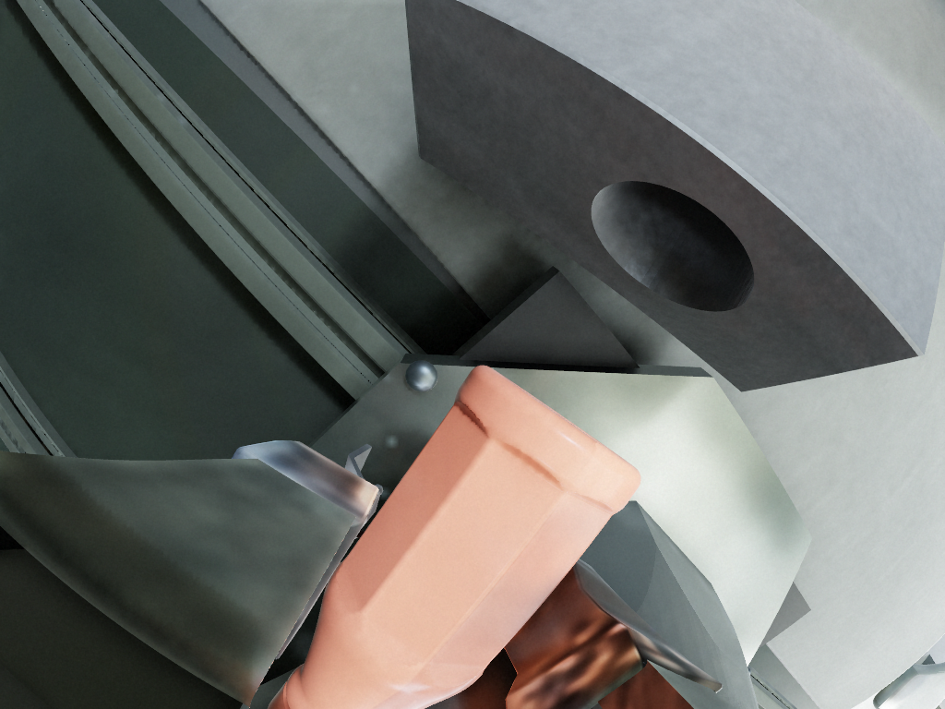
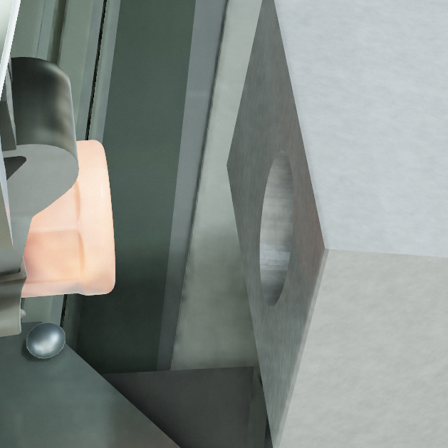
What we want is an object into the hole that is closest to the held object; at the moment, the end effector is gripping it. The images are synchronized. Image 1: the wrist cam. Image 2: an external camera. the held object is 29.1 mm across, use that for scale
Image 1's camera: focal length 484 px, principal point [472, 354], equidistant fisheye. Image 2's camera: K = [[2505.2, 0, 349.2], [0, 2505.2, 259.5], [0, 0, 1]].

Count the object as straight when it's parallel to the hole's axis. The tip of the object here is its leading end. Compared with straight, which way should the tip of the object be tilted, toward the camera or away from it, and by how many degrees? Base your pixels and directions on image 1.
Away from the camera, 10°
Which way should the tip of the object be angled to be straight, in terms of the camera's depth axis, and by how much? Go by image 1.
Away from the camera, 10°
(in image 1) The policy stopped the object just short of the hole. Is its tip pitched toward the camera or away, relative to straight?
Its tip is pitched toward the camera.
